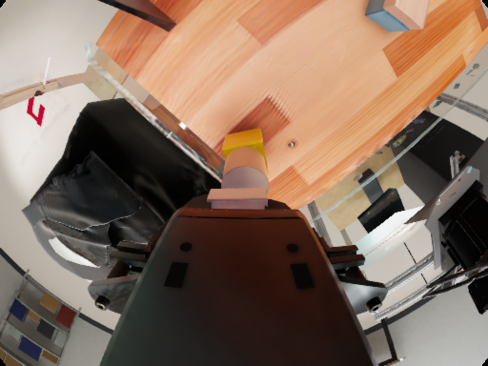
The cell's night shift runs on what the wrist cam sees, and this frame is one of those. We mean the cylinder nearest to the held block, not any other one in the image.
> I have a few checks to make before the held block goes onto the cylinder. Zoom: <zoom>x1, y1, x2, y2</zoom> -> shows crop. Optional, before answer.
<zoom>170, 130, 280, 240</zoom>
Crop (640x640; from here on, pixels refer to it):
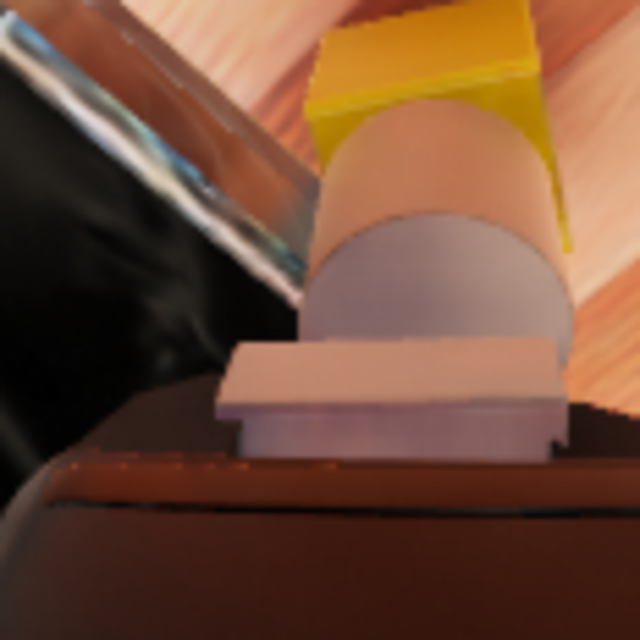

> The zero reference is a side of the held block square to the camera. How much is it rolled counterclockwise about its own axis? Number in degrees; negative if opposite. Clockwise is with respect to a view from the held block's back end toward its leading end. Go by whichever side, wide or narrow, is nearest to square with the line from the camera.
4

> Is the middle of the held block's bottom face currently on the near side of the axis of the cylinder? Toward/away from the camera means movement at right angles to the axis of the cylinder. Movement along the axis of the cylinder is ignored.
No

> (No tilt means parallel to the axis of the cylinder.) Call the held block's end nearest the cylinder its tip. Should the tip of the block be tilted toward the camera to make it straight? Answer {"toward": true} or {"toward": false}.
{"toward": true}

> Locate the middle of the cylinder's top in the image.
[436, 336]

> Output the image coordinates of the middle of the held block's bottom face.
[398, 476]

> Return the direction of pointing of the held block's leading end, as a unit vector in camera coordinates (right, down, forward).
[-0.01, -0.33, 0.94]

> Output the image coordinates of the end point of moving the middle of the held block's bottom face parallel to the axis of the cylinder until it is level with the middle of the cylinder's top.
[401, 395]
